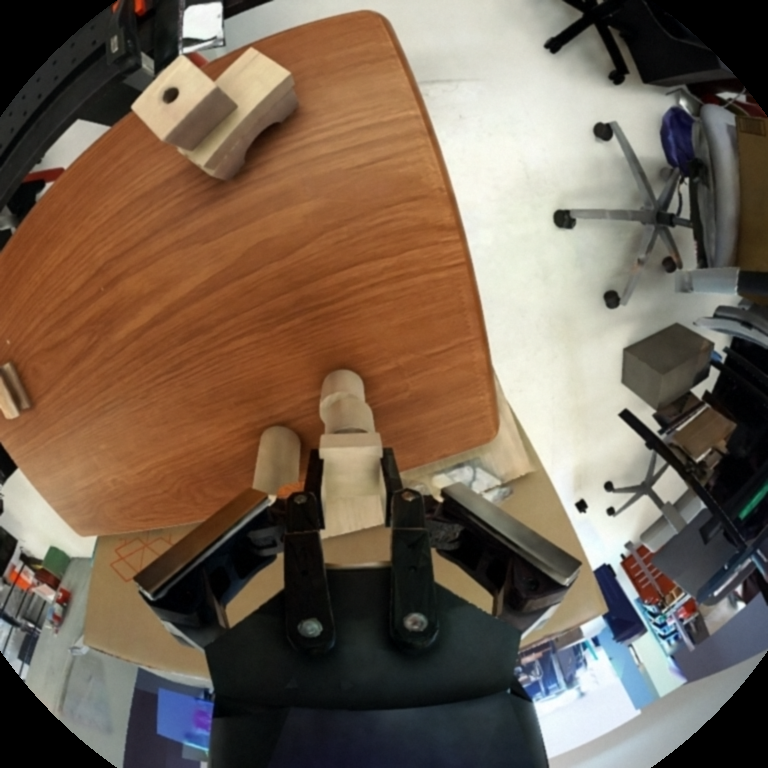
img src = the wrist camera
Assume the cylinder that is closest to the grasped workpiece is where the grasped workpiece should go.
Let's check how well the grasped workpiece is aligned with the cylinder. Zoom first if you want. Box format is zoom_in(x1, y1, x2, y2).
zoom_in(310, 400, 410, 500)
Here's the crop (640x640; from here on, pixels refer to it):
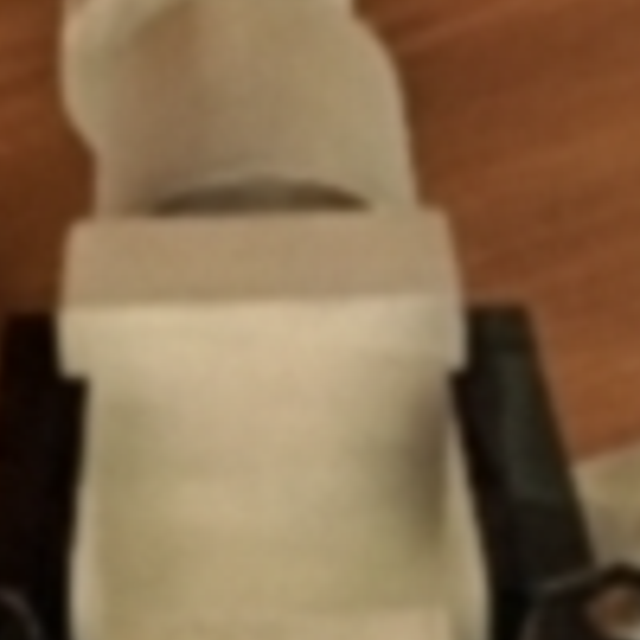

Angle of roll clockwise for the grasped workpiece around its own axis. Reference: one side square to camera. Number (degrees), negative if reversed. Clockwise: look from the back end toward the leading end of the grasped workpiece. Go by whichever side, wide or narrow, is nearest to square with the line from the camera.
-1.1

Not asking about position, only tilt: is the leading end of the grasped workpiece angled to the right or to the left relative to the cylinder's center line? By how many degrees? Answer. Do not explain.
0.3 deg right

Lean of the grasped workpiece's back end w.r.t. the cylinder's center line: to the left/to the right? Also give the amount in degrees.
0.3 deg left

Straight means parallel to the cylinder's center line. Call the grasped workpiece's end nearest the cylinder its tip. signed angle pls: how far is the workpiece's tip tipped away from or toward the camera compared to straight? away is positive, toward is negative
+10.2°

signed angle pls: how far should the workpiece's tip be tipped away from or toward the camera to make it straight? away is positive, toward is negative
-10.2°

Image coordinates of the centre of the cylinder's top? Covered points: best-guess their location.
x=261, y=311

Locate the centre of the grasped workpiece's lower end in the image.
x=265, y=369

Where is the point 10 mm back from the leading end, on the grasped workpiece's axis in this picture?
x=267, y=436

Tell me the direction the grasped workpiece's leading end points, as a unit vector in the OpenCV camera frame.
[-0.11, -0.31, 0.94]

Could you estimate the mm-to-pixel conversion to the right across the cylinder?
11.9

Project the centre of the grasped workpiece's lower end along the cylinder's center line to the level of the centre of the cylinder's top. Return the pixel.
x=262, y=310
